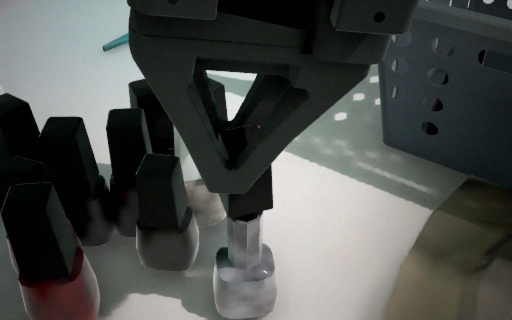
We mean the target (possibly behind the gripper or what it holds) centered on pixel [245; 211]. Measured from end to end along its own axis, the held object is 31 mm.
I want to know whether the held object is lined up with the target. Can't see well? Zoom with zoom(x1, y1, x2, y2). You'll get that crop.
zoom(150, 120, 290, 260)
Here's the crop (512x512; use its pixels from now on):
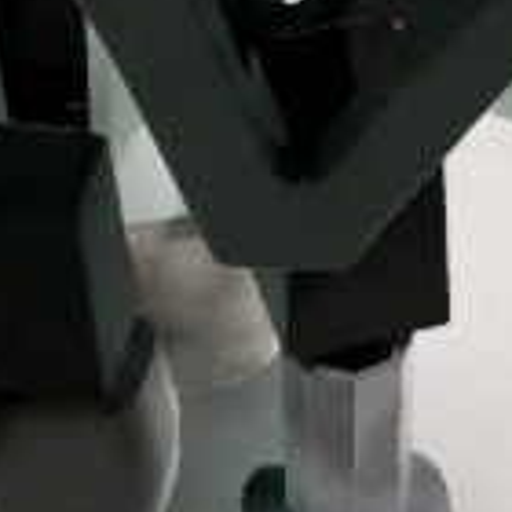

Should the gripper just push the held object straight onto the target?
No. Move the held object 4.2 mm closer to the camera. Then push it straight on.

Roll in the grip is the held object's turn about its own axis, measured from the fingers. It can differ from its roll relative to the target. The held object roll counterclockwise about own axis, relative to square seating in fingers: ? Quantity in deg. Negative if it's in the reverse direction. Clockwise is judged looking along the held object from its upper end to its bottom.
12

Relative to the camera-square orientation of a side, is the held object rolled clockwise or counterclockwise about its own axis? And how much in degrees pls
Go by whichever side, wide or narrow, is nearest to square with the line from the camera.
17 deg counterclockwise

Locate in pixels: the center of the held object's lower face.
(345, 282)

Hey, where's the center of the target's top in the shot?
(348, 334)

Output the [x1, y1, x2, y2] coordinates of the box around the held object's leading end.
[240, 211, 455, 360]

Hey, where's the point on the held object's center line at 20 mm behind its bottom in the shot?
(345, 147)

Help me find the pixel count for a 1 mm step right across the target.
8.8

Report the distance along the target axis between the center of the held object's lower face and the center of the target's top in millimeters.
4.0 mm

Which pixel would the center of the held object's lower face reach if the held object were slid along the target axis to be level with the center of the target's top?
(345, 308)

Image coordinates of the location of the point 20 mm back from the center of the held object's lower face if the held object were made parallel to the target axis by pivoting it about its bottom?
(345, 146)
